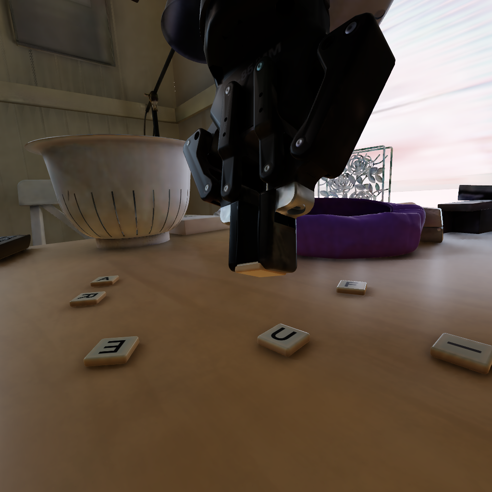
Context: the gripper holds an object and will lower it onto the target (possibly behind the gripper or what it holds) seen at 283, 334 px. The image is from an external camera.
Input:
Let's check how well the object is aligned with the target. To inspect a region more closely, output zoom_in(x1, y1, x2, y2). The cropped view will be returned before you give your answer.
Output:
zoom_in(200, 220, 340, 360)
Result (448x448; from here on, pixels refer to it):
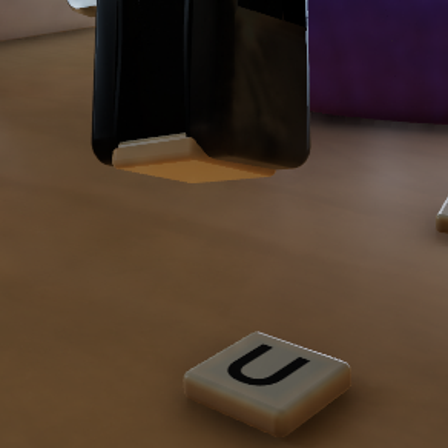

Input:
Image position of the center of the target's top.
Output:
(267, 367)

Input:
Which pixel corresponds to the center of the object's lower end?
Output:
(193, 172)

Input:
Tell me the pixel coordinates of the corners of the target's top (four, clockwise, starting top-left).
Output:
(178, 372), (255, 327), (355, 362), (281, 415)

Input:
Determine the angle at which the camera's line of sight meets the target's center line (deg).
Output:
62

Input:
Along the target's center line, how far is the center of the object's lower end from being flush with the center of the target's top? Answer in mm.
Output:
28.4 mm

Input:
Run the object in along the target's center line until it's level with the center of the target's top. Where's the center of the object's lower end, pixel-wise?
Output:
(201, 344)

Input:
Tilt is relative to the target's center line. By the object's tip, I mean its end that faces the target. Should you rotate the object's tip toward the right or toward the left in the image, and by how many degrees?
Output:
Toward the right, 4°

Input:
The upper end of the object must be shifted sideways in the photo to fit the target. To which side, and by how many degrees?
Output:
Left, 4°

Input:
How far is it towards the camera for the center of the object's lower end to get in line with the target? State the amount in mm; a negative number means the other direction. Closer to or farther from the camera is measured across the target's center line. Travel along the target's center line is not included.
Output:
+7.7

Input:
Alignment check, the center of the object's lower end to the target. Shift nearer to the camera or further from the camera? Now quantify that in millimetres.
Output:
7.7 mm nearer

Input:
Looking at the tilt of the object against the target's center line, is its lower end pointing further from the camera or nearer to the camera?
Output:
Nearer

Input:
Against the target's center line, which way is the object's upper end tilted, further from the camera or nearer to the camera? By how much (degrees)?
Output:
25° further
